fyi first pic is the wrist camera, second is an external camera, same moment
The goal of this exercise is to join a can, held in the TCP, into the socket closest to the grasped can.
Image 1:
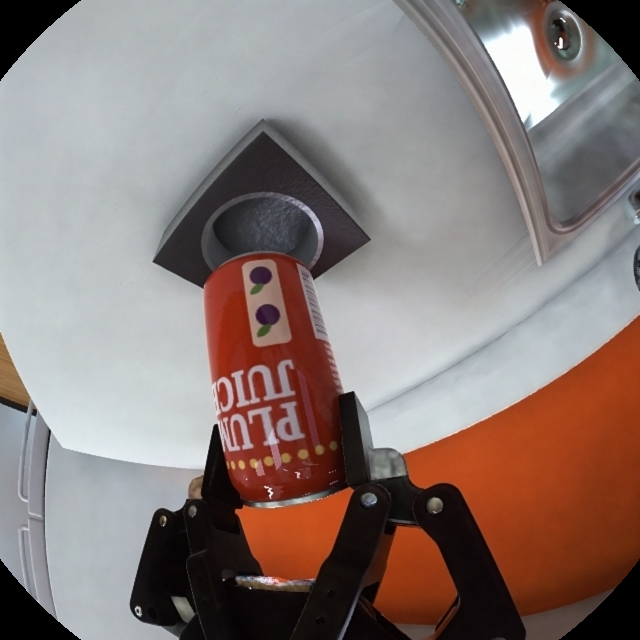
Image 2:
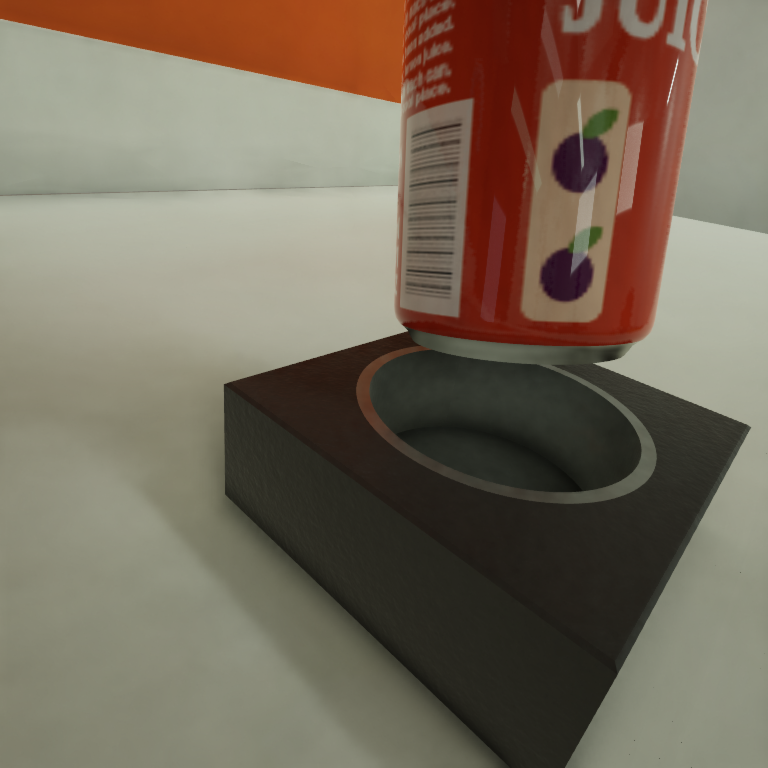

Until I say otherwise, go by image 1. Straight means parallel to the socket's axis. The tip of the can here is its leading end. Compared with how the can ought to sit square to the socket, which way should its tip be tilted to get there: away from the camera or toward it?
Away from the camera

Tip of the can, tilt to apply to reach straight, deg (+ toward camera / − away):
-13.1°

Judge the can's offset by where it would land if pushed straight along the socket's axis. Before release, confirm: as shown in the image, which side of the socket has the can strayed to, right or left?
Left

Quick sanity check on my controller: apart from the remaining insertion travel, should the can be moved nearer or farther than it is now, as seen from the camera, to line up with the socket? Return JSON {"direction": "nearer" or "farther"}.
{"direction": "nearer"}

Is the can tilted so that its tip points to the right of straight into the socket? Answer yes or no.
no

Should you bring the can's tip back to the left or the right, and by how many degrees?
The right, 5.6°

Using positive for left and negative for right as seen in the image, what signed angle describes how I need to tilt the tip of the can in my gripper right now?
-5.6°
